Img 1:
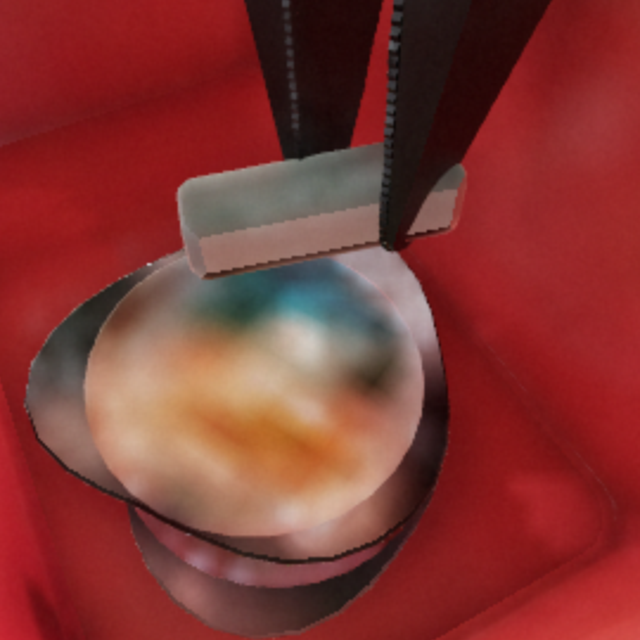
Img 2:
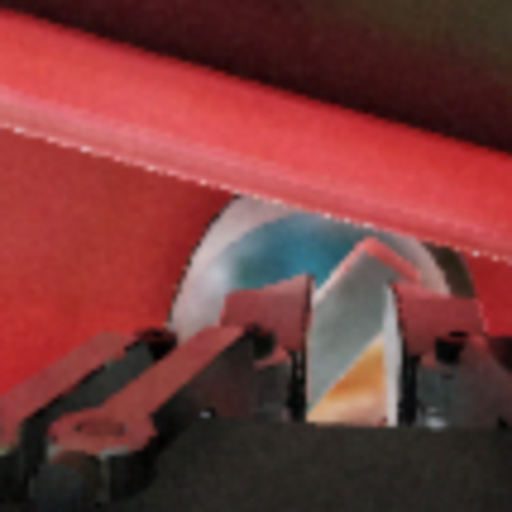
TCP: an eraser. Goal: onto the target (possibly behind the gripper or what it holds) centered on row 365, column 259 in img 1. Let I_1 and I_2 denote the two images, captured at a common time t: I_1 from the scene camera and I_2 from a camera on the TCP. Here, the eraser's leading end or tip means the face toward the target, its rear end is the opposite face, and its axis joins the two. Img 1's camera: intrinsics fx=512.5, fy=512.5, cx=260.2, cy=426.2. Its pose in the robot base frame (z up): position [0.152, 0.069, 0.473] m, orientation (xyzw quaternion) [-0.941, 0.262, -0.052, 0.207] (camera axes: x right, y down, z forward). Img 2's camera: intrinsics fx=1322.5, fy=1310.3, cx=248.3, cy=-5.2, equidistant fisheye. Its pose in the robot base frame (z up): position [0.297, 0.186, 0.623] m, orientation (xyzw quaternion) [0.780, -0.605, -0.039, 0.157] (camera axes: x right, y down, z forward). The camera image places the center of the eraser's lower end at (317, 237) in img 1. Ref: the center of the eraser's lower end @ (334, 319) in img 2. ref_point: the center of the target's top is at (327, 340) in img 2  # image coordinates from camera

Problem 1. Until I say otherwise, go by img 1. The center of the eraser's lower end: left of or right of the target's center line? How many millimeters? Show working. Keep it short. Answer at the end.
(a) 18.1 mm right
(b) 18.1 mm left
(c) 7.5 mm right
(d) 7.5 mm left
Leading end at (317, 237), target at (259, 365)
Gap along the axis ≈ 14.9 mm
Pushed straight on, it lands at (309, 304)
Its miss has a component of 46.8 px right
Scale that way ≈ 6.22 px/mm
Offset = 46.8 / 6.22 = 7.5 mm
Final answer: c

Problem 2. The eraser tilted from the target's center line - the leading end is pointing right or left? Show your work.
Leading end at (317, 237)
10 mm back along its center line: (316, 164)
If it were straight, that would be at (325, 175)
The difference has a component of 9.0 px left
At about 8.18 px/mm, that's 9.0 / 8.18 = 1.1 mm
Its rear end leans asin(1.1 / 10) = 6° that way, so its leading end points right
Final answer: Right

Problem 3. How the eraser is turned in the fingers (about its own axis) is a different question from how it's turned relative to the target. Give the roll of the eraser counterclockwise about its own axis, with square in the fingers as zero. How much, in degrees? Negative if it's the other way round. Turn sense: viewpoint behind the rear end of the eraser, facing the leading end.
-35

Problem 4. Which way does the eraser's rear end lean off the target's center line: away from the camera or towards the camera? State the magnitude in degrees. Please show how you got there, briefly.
If it were straight, the eraser would be seen about 45° from end-on
It's seen about 57° from end-on
Its rear end leans 57 - 45 = 12° away from the camera, so its leading end points towards the camera
Final answer: Away, 12°

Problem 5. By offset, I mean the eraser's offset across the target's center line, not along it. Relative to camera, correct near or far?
Near
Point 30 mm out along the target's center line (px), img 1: (255, 211)
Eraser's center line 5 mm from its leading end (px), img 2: (333, 331)
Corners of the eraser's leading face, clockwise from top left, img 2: (367, 230), (421, 268), (302, 402), (250, 368)
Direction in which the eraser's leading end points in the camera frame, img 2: [0.09, -0.20, 0.97]
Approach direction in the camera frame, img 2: [-0.13, -0.29, 0.95]
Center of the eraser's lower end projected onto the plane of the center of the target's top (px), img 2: (319, 280)
